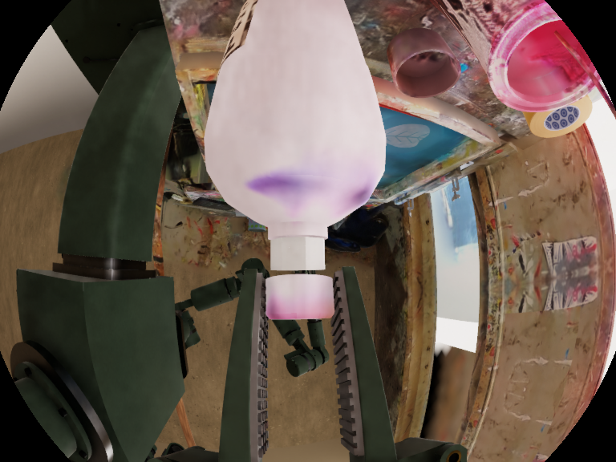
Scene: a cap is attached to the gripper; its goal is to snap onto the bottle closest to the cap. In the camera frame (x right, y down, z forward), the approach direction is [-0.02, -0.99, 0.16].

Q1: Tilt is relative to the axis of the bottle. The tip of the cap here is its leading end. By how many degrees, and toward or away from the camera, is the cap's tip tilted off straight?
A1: 13.7 degrees, away from the camera.

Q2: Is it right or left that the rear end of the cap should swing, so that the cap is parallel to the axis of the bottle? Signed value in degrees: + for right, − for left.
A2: -0.3
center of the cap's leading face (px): [299, 280]
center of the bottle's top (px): [298, 269]
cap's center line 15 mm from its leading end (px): [300, 317]
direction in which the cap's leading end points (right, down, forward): [-0.03, -0.92, 0.39]
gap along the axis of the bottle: 4 mm
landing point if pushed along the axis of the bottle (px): [299, 269]
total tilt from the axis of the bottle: 13.7°
